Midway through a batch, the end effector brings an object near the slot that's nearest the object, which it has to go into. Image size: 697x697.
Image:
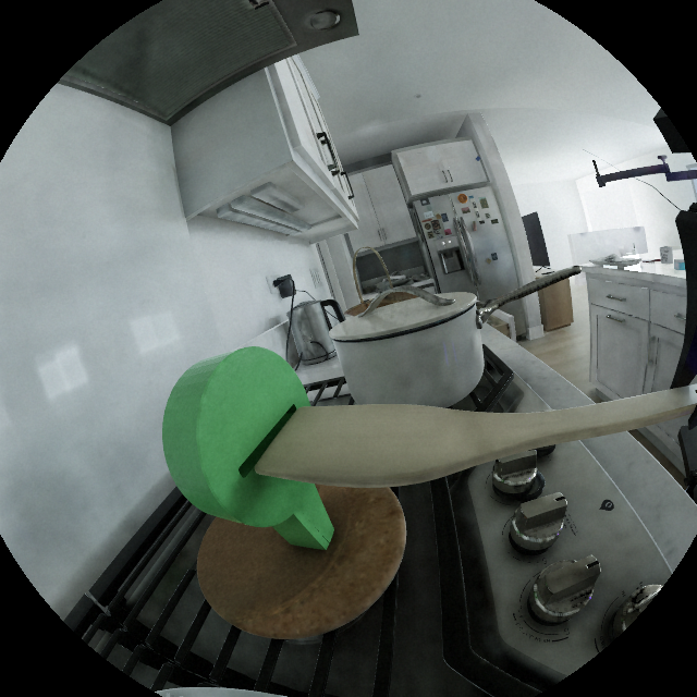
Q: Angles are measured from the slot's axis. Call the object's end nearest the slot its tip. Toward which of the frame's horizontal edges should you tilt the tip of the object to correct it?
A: Toward the bottom edge

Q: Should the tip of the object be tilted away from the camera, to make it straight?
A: Yes
